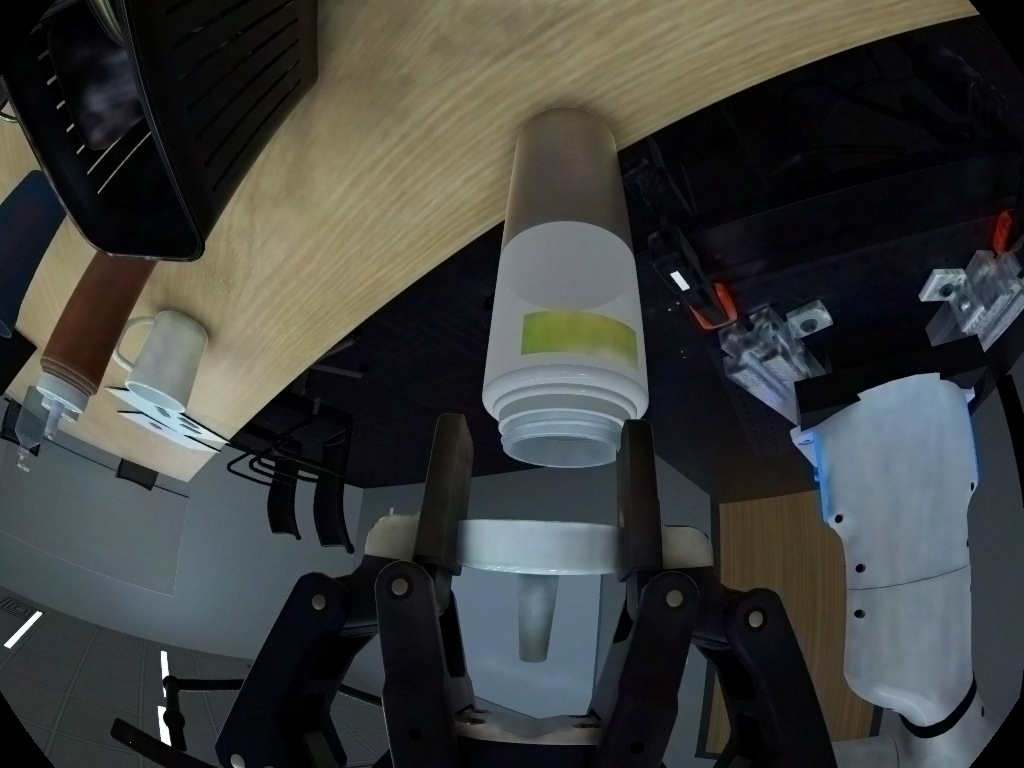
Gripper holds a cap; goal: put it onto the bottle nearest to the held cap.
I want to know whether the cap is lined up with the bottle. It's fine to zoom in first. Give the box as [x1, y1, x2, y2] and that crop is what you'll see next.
[320, 330, 720, 730]
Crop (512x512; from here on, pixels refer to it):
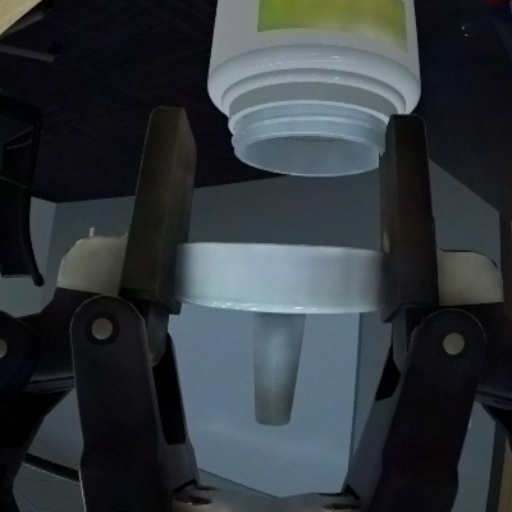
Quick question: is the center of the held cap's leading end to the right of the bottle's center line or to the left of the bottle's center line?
left
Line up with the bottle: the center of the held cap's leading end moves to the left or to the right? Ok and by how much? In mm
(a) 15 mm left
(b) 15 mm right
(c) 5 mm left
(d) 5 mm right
d
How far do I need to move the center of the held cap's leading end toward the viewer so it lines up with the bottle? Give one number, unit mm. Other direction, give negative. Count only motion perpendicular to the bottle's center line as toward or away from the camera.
-10
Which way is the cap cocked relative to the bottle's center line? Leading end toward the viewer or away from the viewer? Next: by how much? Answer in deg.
2° toward
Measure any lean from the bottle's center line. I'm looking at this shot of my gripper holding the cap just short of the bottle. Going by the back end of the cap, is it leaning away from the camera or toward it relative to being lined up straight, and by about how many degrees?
Away from the camera, 2°
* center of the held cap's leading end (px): [282, 251]
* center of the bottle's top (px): [311, 158]
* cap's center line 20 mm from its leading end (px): [276, 355]
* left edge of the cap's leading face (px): [179, 245]
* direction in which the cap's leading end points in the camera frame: [0.06, -0.92, 0.40]
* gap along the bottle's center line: 22 mm
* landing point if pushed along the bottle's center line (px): [289, 144]
